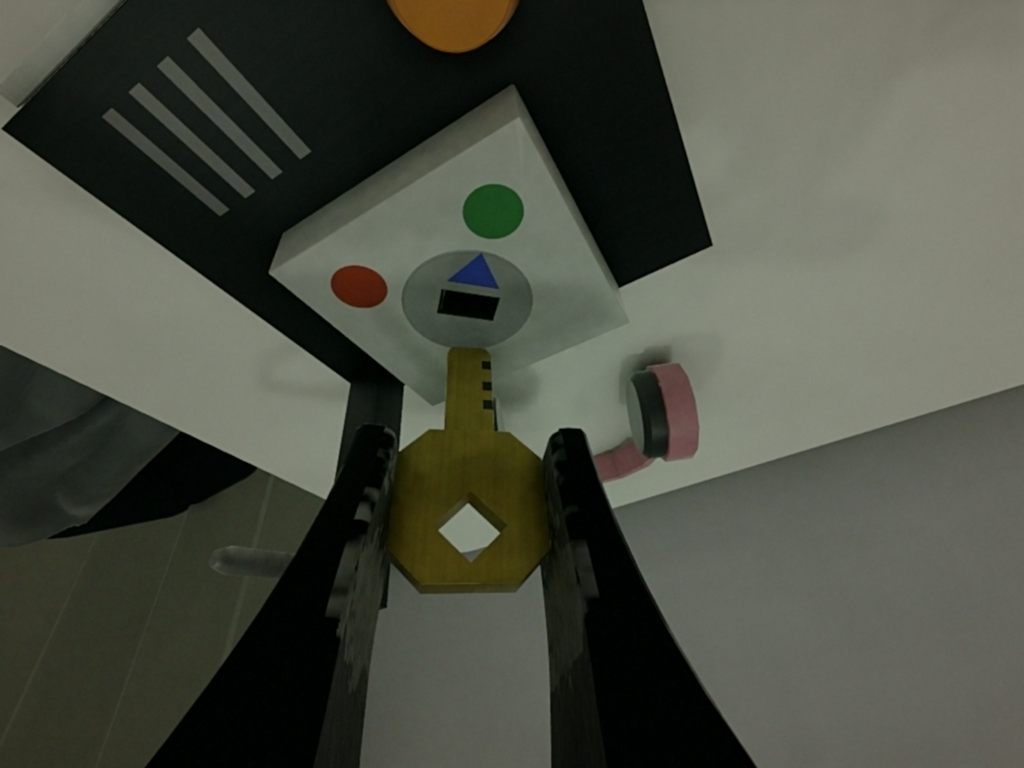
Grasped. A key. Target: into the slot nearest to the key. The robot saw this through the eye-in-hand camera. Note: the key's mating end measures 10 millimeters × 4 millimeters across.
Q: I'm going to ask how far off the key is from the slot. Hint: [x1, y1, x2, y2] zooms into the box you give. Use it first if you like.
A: [320, 240, 560, 480]
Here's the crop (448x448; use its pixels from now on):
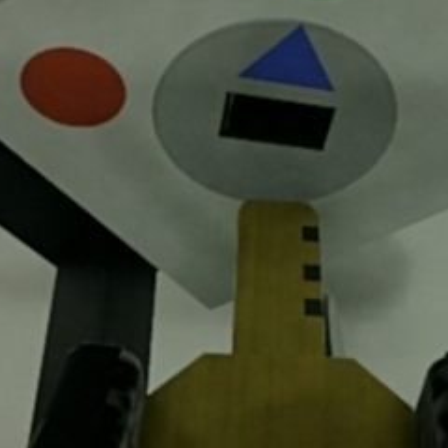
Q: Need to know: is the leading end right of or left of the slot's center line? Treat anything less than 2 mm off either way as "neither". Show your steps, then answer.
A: Leading end at (276, 205), slot at (276, 122)
Gap along the axis ≈ 6.5 mm
Pushed straight in, it lands at (275, 168)
Its miss has a component of 2.1 px left
Scale that way ≈ 7.96 px/mm
Offset = 2.1 / 7.96 = 0.3 mm
=> neither
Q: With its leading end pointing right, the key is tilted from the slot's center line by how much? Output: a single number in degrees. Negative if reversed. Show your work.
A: Leading end at (276, 205)
30 mm back along its center line: (278, 414)
If it were straight, that would be at (282, 414)
The difference has a component of 4.6 px left
At about 9.6 px/mm, that's 4.6 / 9.6 = 0.5 mm
Its back end leans asin(0.5 / 30) = 1° that way, so its leading end points right
=> 1
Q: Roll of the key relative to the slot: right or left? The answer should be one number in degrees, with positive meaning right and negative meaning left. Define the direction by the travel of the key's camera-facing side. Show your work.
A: Across its leading end, its midline runs from (240, 203) to (312, 207)
Matched to the slot, that would run from (241, 200) to (312, 209)
So it's rolled about 6° left
=> -6
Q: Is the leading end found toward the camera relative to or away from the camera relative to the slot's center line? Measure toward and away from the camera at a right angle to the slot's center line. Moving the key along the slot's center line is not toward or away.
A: Away
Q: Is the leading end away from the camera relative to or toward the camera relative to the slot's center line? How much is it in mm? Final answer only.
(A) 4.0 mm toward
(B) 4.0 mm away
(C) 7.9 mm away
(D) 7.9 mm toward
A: C
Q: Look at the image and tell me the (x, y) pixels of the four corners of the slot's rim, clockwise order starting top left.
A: (231, 96), (330, 110), (319, 146), (223, 133)
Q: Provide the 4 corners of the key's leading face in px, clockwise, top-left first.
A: (241, 194), (314, 199), (311, 215), (240, 211)
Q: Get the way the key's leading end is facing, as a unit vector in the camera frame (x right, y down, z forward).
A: [-0.06, -0.77, 0.63]
